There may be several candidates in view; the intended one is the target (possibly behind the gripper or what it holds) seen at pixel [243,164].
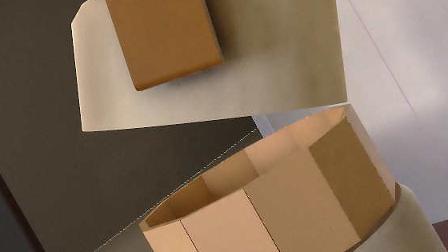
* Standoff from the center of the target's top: 11.0 mm
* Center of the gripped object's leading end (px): (215, 115)
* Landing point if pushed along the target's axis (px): (243, 164)
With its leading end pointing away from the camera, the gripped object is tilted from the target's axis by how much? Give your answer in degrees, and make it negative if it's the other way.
-1
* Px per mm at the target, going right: 5.1
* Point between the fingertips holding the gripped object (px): (211, 75)
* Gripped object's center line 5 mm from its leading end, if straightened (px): (202, 93)
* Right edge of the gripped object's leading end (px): (344, 101)
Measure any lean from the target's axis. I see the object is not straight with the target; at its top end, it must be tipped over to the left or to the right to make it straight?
It must be tipped to the left.
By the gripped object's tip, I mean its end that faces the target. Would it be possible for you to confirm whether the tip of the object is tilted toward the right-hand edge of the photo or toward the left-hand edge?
It is tilted toward the left-hand edge.
